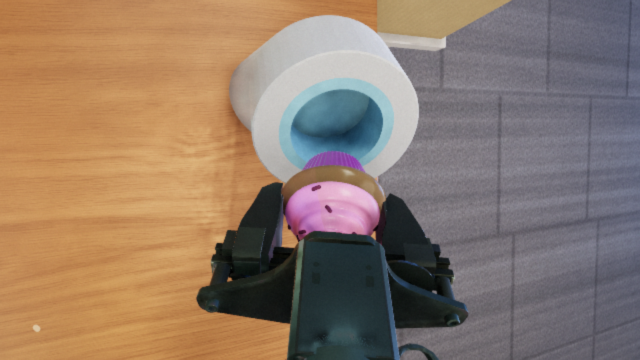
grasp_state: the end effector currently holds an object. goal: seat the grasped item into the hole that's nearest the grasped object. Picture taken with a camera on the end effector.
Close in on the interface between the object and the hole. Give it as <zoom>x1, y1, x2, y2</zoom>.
<zoom>240, 20, 490, 270</zoom>
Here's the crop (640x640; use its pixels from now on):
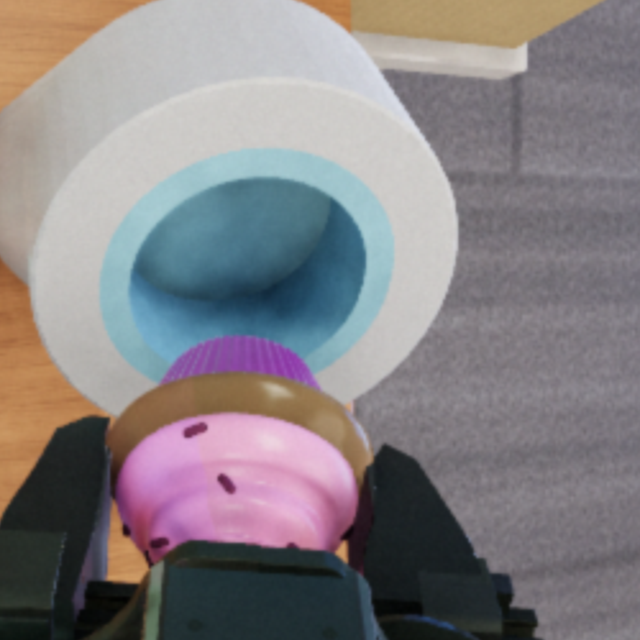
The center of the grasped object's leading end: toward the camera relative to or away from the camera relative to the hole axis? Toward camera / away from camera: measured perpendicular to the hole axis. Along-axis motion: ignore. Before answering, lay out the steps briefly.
Leading end at (239, 386), hole at (248, 285)
Gap along the axis ≈ 23.0 mm
Pushed straight in, it lands at (220, 319)
Its miss has a component of 24.0 px away from the camera
Scale that way ≈ 3.58 px/mm
Offset = 24.0 / 3.58 = 6.7 mm
=> Away
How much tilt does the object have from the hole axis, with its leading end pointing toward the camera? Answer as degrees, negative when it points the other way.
0
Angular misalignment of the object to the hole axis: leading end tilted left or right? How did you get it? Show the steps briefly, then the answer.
Leading end at (239, 386)
30 mm back along its center line: (236, 499)
If it were straight, that would be at (269, 491)
The difference has a component of 34.0 px left
At about 5.37 px/mm, that's 34.0 / 5.37 = 6.3 mm
Its back end leans asin(6.3 / 30) = 12° that way, so its leading end points right
=> Right
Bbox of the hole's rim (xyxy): [129, 177, 366, 377]
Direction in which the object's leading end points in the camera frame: [0.04, -0.72, 0.70]
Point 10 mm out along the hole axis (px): (257, 312)
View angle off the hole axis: 37°
